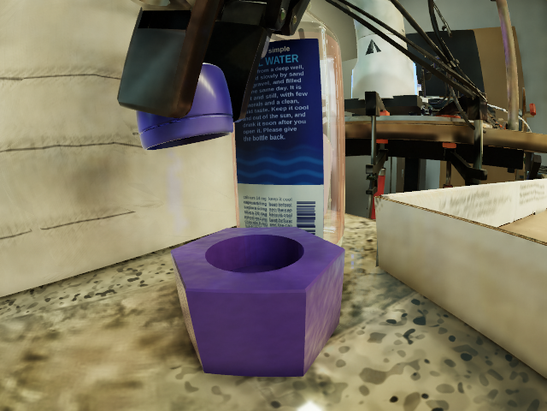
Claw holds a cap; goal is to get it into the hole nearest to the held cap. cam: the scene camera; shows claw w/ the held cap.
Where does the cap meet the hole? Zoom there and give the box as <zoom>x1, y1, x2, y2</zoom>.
<zoom>60, 10, 390, 340</zoom>
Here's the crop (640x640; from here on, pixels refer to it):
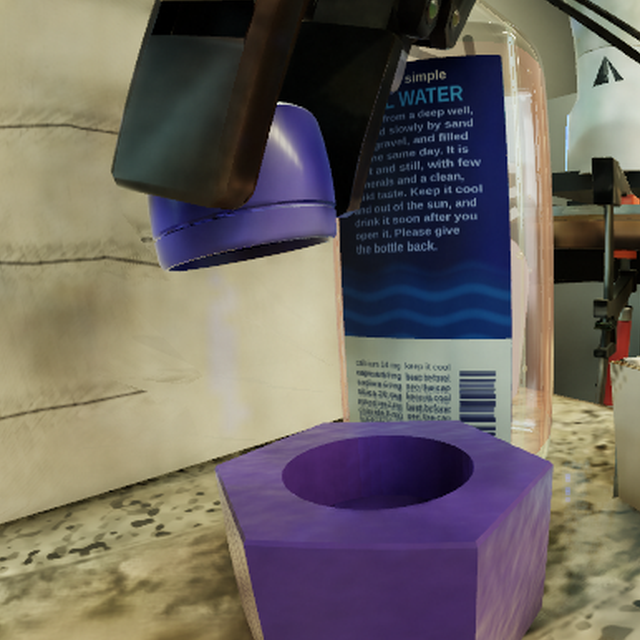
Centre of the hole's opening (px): (377, 466)
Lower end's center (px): (249, 254)
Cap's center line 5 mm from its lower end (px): (244, 224)
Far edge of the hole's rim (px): (366, 436)
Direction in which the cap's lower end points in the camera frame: [0.16, 0.97, 0.21]
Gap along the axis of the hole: 36 mm
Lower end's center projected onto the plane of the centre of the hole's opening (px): (268, 464)
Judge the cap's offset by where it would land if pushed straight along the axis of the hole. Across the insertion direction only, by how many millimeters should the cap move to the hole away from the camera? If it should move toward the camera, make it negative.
-5 mm
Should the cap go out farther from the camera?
No
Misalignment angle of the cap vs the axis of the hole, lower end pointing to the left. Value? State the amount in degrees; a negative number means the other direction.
-6.8
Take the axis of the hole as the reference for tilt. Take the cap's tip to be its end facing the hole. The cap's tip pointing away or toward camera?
toward
